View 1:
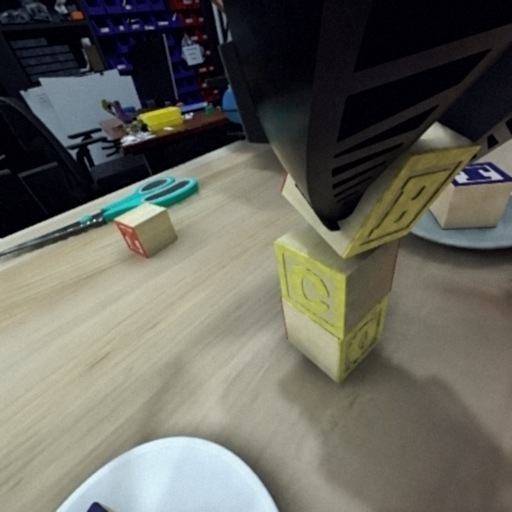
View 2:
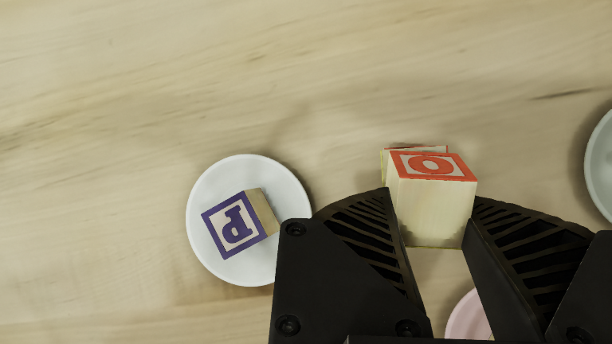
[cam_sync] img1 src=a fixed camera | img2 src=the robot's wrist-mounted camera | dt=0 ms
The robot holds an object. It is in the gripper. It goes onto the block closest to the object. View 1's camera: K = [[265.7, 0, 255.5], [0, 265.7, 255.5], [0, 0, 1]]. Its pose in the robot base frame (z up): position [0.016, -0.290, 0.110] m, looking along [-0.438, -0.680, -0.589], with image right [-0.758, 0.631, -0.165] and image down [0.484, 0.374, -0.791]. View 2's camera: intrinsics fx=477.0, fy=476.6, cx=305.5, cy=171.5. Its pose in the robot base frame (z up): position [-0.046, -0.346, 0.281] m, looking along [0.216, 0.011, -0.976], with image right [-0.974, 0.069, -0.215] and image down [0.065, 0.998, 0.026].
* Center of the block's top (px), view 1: (335, 234)
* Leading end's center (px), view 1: (342, 213)
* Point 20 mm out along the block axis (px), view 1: (336, 176)
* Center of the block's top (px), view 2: (415, 179)
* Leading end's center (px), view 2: (418, 183)
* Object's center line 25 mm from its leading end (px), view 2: (431, 209)
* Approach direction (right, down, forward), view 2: [0.21, -0.03, 0.98]
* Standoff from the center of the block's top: 8 mm
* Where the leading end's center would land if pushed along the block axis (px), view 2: (418, 182)
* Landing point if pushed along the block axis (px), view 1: (342, 234)
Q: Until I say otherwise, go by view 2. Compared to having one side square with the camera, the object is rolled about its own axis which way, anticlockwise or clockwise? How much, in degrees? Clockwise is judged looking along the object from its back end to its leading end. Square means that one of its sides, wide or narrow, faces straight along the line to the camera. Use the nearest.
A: Clockwise, 30 degrees
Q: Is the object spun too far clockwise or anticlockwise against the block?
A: clockwise
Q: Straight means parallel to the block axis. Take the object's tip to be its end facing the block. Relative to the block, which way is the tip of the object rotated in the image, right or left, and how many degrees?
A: Left, 10 degrees
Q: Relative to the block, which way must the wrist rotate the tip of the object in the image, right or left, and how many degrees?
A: Right, 10 degrees
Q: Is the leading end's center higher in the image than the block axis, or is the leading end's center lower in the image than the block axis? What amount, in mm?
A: Lower, 2 mm
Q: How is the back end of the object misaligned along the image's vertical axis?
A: Tilted down
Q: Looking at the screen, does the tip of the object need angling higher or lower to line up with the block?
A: Lower
